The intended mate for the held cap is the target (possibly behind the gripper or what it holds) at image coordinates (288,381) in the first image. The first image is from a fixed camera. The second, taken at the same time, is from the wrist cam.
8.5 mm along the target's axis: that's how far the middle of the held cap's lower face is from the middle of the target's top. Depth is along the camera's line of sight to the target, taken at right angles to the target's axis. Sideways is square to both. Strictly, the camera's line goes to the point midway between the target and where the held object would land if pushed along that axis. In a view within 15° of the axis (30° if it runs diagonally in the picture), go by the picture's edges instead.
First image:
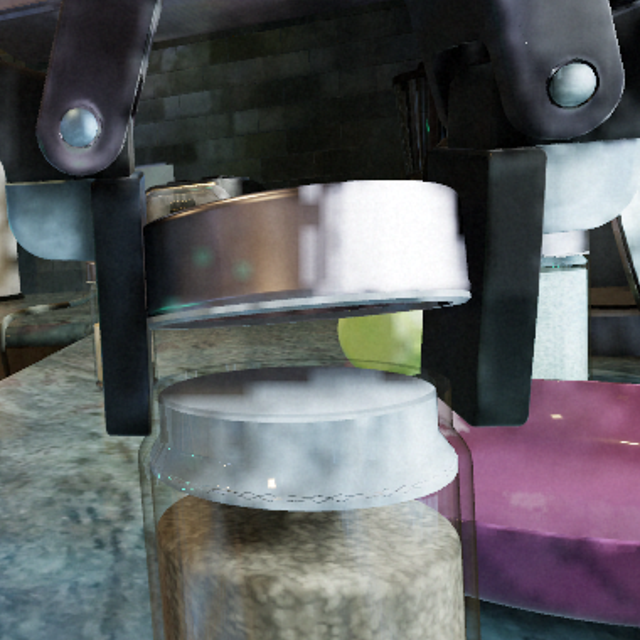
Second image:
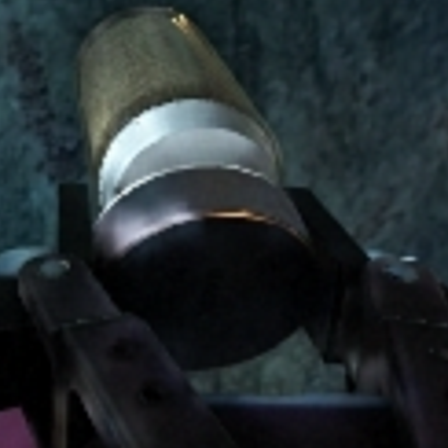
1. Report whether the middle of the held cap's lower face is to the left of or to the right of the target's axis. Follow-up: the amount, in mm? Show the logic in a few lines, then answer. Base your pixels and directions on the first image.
Leading end at (295,317), target at (288,381)
Gap along the axis ≈ 8.5 mm
Pushed straight on, it lands at (299,374)
Its miss has a component of 10.6 px to the right
Scale that way ≈ 7.33 px/mm
Offset = 10.6 / 7.33 = 1.4 mm
=> 1.4 mm right

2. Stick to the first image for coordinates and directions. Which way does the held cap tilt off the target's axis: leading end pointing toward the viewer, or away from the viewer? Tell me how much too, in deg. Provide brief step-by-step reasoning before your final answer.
If it were straight, the held cap would be seen about 83° from end-on
It's seen about 92° from end-on
Its rear end leans 92 - 83 = 9° away from the viewer, so its leading end points toward the viewer
=> 9 degrees toward

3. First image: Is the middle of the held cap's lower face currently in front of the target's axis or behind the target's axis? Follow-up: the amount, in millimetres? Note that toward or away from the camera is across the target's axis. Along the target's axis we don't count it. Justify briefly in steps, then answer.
The first image: leading end at (295,317), target at (288,381)
The second image: leading end at (193,248), target at (197,206)
Let g be the gap along the axis, d the offset away from the first image's camera, and s the offset to the right in the first image
s ≈ 1.4 mm
In the first image it looks 9.4 mm out along the axis: 0.98 g + 0.2 d = 9.4
In the second image it looks 7.7 mm out along the axis: 0.55 g + 0.7 d - 0.46 s = 7.7
Solving: g = 8.5 mm, d = 5.2 mm
=> 5.2 mm behind

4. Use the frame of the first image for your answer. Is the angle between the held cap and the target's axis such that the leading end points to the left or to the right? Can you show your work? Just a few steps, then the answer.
Leading end at (295,317)
10 mm back along its center line: (289,249)
If it were straight, that would be at (292,248)
The difference has a component of 2.9 px to the left
At about 7.24 px/mm, that's 2.9 / 7.24 = 0.4 mm
Its rear end leans asin(0.4 / 10) = 2° that way, so its leading end points to the right
=> right
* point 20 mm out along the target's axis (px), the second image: (219,261)
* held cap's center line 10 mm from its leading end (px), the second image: (202,284)
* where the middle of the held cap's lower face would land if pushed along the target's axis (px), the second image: (185,225)

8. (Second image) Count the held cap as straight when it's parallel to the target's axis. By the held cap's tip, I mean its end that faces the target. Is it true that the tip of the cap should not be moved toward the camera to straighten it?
Yes

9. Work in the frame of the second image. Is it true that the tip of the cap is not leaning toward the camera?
No
